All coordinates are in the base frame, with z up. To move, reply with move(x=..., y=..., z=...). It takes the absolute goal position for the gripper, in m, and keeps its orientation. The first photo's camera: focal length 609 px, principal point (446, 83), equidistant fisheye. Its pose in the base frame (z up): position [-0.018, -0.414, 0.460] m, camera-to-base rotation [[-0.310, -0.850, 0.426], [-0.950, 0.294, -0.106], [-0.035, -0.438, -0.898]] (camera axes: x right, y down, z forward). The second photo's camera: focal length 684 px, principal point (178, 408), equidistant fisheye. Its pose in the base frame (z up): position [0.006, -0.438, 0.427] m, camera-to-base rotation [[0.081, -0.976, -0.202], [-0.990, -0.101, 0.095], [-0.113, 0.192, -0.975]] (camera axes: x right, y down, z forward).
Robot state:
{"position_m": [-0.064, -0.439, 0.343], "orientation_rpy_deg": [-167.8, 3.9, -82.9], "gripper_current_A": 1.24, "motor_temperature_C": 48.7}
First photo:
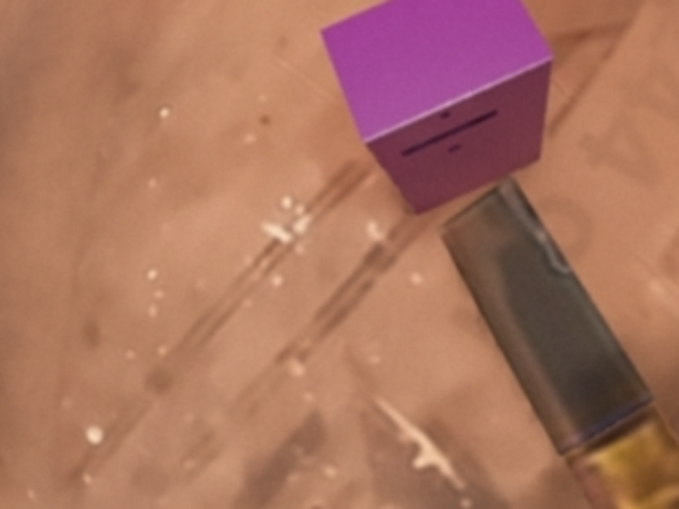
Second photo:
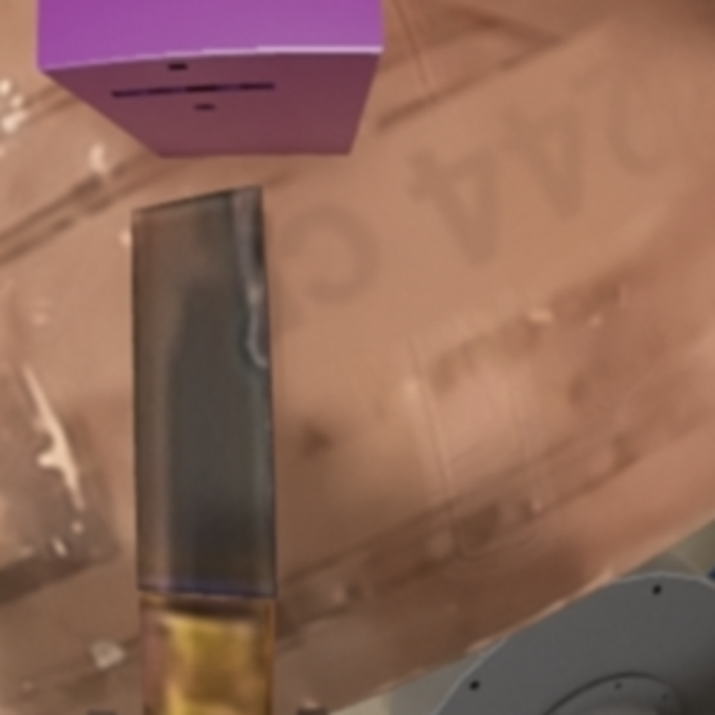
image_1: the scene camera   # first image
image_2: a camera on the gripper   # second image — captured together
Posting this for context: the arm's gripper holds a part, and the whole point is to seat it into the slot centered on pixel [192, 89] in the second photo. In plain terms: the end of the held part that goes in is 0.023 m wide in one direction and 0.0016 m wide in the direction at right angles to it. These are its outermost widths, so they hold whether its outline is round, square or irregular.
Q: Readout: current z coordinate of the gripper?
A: 0.343

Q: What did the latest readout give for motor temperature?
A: 48.7 C
